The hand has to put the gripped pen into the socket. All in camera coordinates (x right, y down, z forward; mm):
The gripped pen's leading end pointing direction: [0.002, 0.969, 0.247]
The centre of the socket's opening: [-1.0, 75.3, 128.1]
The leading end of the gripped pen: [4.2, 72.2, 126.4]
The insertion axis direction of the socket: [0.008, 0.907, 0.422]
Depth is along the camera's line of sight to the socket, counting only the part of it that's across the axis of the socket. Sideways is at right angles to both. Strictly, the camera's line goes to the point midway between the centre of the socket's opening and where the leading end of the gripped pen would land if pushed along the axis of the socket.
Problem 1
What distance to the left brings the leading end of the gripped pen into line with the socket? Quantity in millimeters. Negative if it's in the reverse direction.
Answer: 5
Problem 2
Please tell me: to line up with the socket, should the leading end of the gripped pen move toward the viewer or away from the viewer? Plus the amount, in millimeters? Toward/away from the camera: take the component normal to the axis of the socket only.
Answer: 0 mm
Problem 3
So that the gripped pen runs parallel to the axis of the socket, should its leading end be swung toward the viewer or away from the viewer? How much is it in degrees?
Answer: 10.6° away
